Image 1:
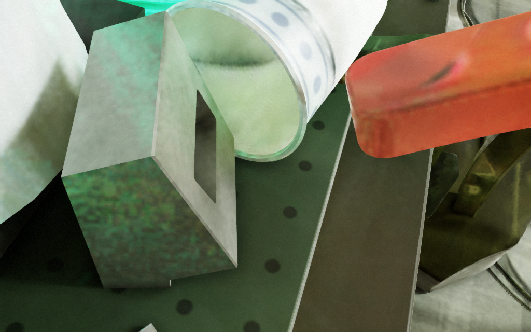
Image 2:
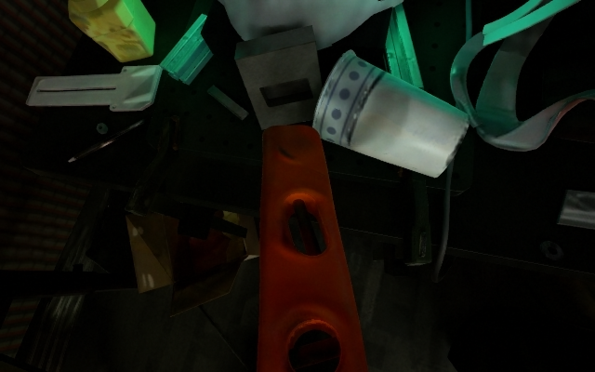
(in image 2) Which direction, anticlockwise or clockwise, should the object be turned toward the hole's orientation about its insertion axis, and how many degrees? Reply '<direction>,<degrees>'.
anticlockwise,13
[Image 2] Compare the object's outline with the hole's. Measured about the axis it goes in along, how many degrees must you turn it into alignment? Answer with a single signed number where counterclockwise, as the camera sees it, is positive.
+13 degrees
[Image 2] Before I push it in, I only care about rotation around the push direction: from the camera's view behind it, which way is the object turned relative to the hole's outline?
Clockwise
